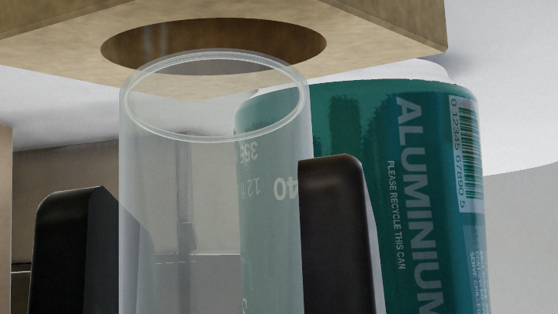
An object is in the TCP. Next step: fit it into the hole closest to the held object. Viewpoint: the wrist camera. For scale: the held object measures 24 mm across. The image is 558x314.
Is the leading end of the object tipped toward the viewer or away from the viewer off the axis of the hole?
Away
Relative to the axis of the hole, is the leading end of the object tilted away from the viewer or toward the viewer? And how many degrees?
16.9° away
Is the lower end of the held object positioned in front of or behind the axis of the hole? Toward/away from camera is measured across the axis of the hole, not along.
Behind
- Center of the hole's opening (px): (214, 50)
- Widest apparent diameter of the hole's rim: 226 px
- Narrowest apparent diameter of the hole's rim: 57 px
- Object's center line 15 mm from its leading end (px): (218, 208)
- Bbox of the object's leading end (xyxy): [119, 47, 308, 138]
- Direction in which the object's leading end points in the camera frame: [-0.07, -0.88, 0.48]
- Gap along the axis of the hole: 5 mm
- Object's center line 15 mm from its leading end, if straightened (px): (219, 216)
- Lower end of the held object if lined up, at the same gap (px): (216, 92)
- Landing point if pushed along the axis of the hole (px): (213, 56)
